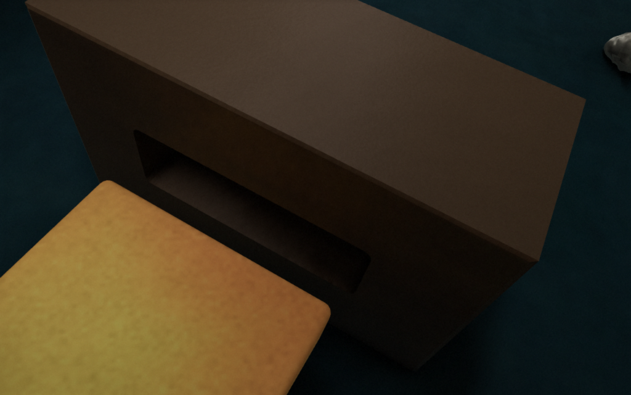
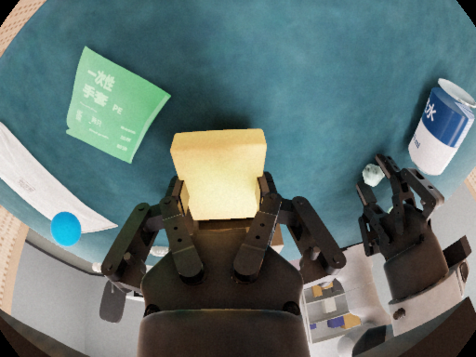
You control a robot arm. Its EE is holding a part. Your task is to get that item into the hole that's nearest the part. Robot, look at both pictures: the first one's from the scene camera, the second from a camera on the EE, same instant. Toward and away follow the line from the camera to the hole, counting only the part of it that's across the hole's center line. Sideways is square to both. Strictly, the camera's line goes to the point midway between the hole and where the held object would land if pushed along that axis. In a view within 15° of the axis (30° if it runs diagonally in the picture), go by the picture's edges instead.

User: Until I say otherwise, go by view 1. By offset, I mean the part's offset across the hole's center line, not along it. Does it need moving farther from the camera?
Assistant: No.

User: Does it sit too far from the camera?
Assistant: Yes.

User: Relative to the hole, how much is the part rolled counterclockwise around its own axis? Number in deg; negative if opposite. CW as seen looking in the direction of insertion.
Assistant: -1
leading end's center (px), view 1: (216, 255)
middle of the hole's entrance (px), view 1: (245, 213)
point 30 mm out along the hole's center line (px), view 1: (177, 302)
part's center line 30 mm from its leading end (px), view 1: (141, 355)
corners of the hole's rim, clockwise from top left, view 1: (131, 126), (373, 256), (353, 296), (146, 180)
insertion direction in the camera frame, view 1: [0.47, -0.69, 0.54]
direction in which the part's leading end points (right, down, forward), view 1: [0.47, -0.70, 0.54]
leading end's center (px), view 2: (224, 211)
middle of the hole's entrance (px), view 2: (224, 219)
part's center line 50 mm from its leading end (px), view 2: (220, 182)
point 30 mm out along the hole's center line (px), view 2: (223, 205)
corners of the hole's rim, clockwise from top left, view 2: (194, 211), (254, 207), (257, 226), (193, 230)
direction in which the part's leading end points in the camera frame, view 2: [0.01, 0.64, 0.77]
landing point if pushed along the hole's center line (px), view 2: (225, 217)
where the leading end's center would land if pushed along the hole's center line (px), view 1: (245, 218)
